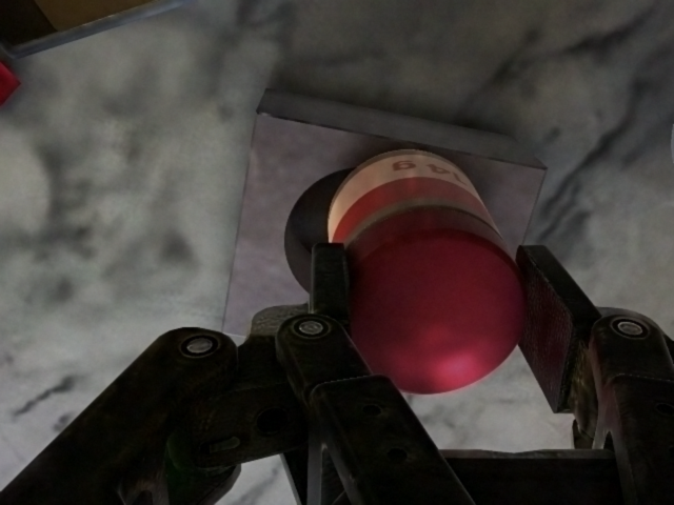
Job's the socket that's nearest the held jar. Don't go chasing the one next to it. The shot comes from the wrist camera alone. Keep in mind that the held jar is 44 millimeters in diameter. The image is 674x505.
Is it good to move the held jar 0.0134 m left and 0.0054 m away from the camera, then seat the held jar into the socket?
No. Tilt the held jar's tail end 5.7° towards the camera, pivoting on its leading end. Then make that move, and guide it straight in.
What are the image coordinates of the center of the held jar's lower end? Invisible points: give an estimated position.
(403, 218)
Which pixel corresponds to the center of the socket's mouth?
(361, 242)
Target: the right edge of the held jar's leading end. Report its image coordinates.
(476, 202)
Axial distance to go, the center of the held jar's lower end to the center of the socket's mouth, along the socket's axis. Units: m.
0.0029 m
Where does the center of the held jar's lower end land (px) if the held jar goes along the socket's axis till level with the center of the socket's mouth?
(402, 215)
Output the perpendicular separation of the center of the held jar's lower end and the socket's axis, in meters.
0.0144 m
